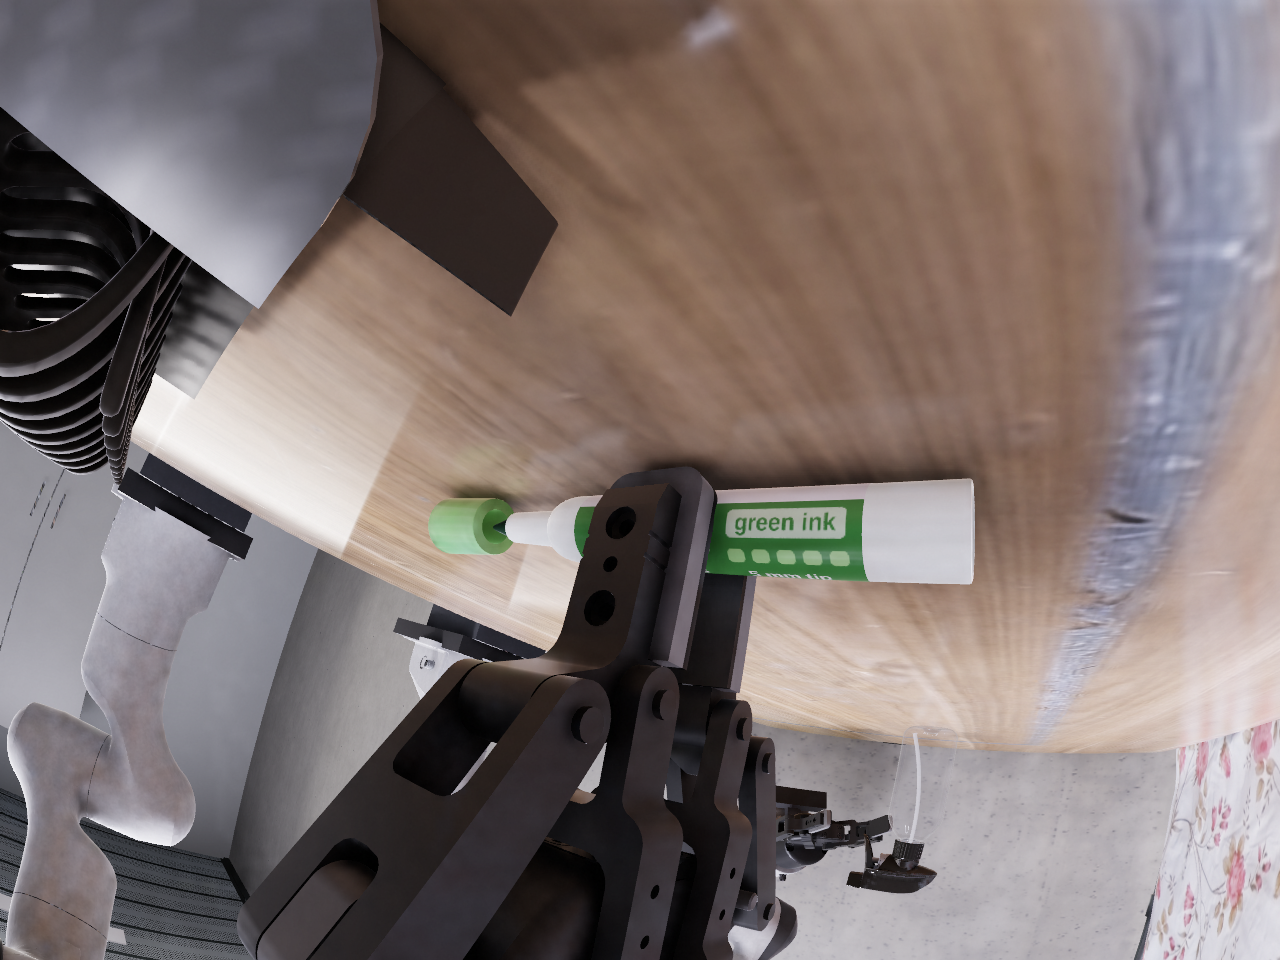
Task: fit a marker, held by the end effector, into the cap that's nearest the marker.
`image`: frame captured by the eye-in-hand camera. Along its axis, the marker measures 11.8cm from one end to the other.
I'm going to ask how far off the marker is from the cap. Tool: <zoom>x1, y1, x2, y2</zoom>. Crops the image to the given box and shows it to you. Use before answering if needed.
<zoom>460, 440, 600, 580</zoom>
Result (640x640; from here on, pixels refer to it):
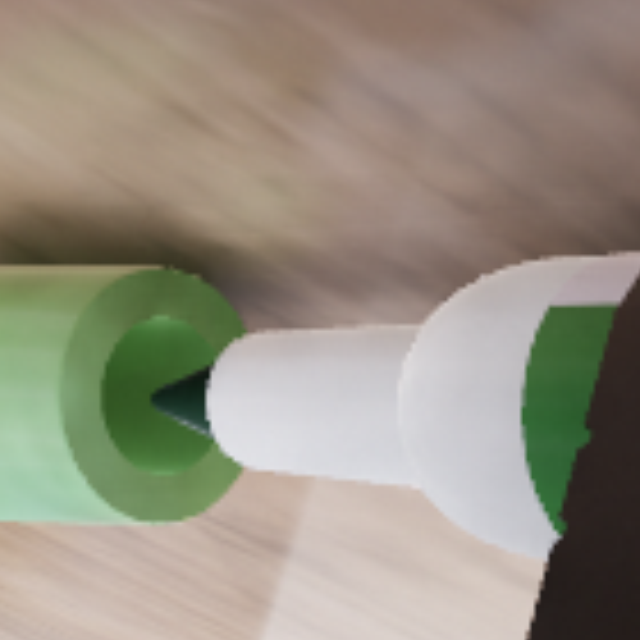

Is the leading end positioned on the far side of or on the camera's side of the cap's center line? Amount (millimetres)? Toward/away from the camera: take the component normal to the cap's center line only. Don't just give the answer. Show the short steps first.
Leading end at (169, 398), cap at (164, 396)
Gap along the axis ≈ 1.1 mm
Pushed straight in, it lands at (158, 398)
Its miss has a component of 5.5 px towards the camera
Scale that way ≈ 12.97 px/mm
Offset = 5.5 / 12.97 = 0.4 mm
Answer: Camera's side, 0.4 mm

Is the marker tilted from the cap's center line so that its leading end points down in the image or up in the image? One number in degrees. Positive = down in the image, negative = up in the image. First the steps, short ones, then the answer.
Leading end at (169, 398)
20 mm back along its center line: (404, 406)
If it were straight, that would be at (391, 400)
The difference has a component of 5.3 px down in the image
At about 18.21 px/mm, that's 5.3 / 18.21 = 0.3 mm
Its tail end leans asin(0.3 / 20) = 1° that way, so its leading end points up in the image
Answer: -1

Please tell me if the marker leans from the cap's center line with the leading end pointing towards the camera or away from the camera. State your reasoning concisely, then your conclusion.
If it were straight, the marker would be seen about 38° from end-on
It's seen about 40° from end-on
Its tail end leans 40 - 38 = 2° away from the camera, so its leading end points towards the camera
Answer: Towards

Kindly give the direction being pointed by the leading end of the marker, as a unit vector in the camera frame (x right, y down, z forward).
[-0.82, 0.04, 0.57]

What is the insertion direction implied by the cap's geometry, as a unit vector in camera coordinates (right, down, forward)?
[-0.79, 0.05, 0.61]

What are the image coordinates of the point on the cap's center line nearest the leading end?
(174, 396)

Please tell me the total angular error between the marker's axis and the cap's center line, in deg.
3 degrees
